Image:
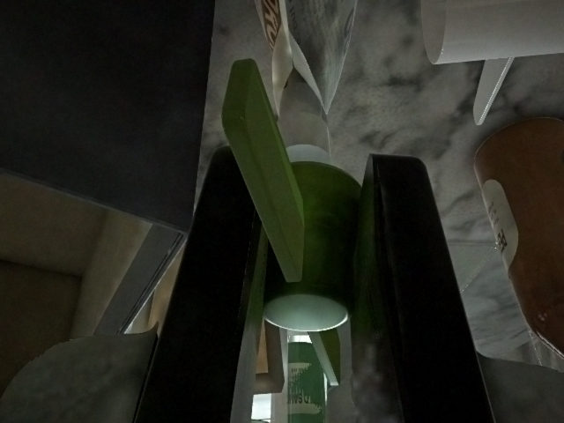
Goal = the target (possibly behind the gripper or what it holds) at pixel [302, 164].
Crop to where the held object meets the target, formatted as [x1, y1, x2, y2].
[110, 90, 410, 390]
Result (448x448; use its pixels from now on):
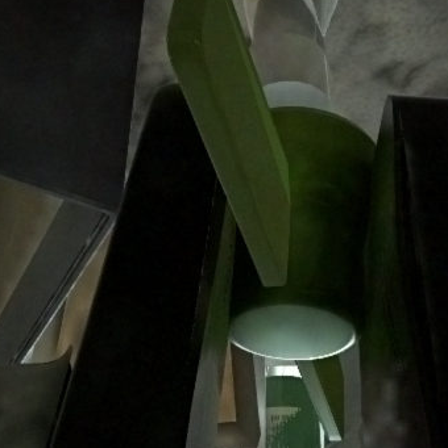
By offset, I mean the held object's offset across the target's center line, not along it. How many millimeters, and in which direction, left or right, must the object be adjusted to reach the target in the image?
0.7 mm, left
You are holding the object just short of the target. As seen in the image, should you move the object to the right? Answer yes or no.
No
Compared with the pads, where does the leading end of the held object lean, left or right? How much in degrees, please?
0°
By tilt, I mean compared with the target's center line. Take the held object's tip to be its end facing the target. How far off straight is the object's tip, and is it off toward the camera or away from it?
2°, away from the camera
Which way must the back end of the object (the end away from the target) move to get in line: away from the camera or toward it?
Away from the camera
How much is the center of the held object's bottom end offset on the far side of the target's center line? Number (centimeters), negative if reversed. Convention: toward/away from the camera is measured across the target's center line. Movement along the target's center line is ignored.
-0.20
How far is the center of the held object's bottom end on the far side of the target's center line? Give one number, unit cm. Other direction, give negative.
-0.20
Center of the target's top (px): (286, 111)
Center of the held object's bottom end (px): (295, 152)
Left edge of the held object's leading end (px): (212, 152)
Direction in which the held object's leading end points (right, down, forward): [0.06, -0.79, 0.61]
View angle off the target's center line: 49°
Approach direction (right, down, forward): [-0.01, -0.81, 0.58]
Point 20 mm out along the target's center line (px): (293, 269)
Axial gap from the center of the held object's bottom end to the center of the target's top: 0.74 cm
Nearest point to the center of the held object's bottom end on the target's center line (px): (289, 164)
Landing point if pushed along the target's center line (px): (292, 98)
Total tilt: 5°
